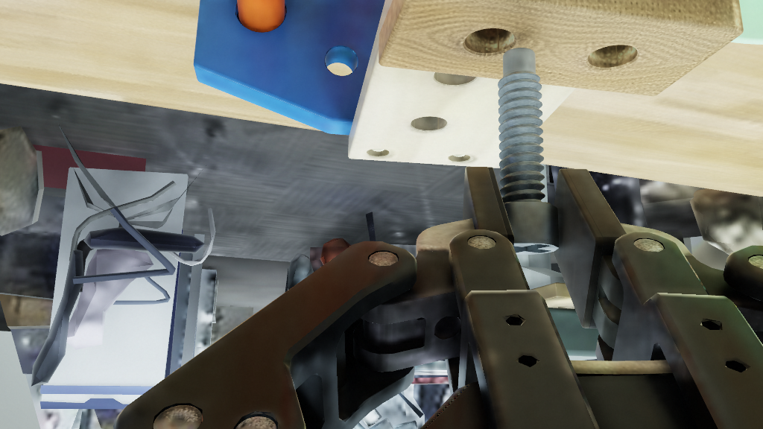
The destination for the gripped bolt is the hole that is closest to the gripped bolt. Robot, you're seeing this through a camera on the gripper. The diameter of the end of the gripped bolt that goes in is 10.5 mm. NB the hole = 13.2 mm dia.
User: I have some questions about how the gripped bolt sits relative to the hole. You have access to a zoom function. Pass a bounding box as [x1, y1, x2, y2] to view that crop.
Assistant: [400, 0, 620, 220]
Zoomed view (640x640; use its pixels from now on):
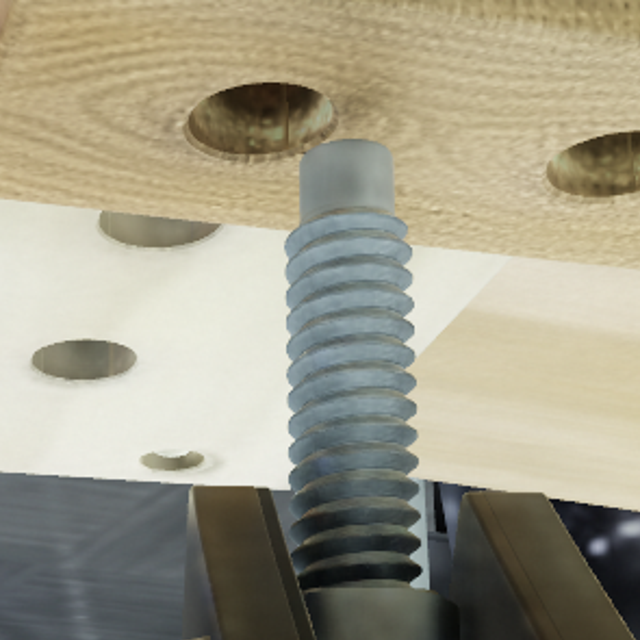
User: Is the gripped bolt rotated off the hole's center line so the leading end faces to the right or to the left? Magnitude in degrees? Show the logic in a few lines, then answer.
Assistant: Leading end at (345, 156)
30 mm back along its center line: (353, 474)
If it were straight, that would be at (360, 468)
The difference has a component of 6.8 px to the left
At about 11.76 px/mm, that's 6.8 / 11.76 = 0.6 mm
Its tail end leans asin(0.6 / 30) = 1° that way, so its leading end points to the right
Final answer: 1° right
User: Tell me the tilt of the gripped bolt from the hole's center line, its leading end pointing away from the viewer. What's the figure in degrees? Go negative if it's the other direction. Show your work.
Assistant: If it were straight, the gripped bolt would be seen about 61° from end-on
It's seen about 65° from end-on
Its tail end leans 65 - 61 = 4° away from the viewer, so its leading end points toward the viewer
Final answer: -4
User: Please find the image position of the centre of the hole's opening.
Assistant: (260, 123)
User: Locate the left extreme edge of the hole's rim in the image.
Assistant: (187, 129)
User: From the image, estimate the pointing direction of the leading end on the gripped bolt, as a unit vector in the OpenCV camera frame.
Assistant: [0.02, -0.98, 0.21]
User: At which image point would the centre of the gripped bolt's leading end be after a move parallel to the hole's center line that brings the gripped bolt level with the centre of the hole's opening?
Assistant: (343, 113)
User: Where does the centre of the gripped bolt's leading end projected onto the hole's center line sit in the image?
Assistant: (261, 166)
